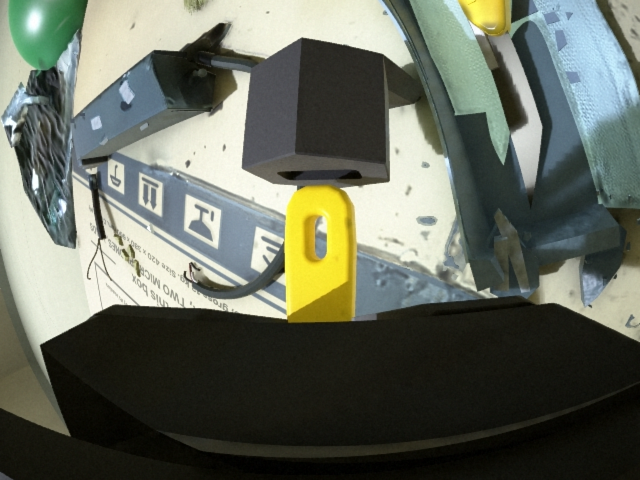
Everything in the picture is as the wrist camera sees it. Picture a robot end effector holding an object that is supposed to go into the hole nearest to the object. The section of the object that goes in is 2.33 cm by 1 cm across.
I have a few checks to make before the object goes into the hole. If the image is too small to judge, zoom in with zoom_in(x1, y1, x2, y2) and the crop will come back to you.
zoom_in(210, 120, 440, 350)
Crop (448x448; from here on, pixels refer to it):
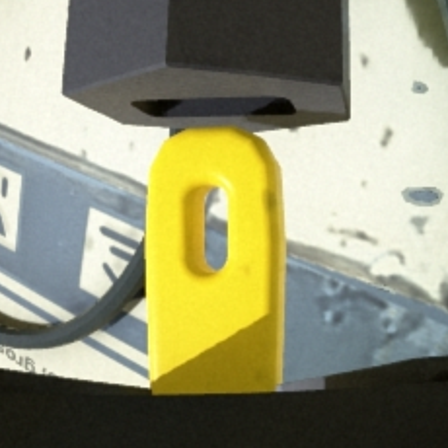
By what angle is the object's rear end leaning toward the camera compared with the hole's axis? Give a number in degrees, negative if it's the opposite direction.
0
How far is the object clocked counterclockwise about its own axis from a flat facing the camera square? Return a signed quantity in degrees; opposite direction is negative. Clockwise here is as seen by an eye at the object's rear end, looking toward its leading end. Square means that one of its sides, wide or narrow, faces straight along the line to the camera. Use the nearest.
17
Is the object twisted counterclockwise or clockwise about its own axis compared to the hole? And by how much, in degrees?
Counterclockwise, 2°
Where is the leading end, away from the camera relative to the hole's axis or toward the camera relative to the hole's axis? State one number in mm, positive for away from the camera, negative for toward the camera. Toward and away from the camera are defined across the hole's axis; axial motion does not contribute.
0
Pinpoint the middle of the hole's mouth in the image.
(214, 107)
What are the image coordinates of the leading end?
(215, 129)
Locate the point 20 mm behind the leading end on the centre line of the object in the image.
(215, 242)
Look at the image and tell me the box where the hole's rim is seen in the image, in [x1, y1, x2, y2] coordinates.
[123, 95, 299, 118]
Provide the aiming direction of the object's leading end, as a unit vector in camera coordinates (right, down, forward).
[0.00, -1.00, 0.01]
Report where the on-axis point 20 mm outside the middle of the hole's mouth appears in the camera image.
(210, 220)
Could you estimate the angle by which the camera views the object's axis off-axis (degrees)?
80°
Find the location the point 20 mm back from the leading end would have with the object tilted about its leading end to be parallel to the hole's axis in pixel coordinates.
(211, 242)
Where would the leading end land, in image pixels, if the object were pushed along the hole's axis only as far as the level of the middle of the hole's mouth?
(216, 108)
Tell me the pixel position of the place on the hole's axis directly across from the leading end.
(213, 128)
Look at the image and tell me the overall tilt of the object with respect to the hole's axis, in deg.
2°
